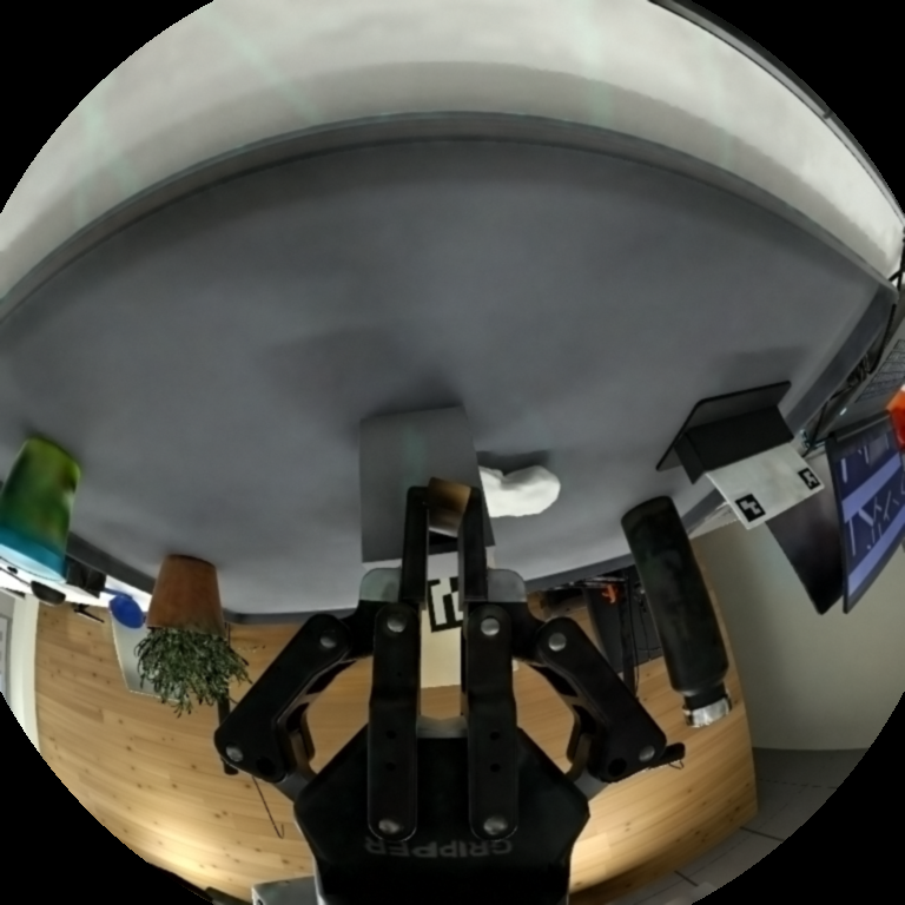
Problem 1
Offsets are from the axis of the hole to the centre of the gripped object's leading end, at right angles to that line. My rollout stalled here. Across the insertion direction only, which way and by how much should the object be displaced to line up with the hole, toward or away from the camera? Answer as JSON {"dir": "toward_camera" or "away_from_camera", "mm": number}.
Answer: {"dir": "toward_camera", "mm": 1.9}
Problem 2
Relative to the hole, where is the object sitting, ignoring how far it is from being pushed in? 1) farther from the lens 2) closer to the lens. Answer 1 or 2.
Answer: 1
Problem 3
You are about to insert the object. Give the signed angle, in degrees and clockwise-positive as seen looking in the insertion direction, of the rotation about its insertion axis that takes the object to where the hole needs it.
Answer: -23°
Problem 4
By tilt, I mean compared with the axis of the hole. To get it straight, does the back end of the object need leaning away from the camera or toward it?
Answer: Away from the camera
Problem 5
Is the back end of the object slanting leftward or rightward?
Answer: It slants rightward.
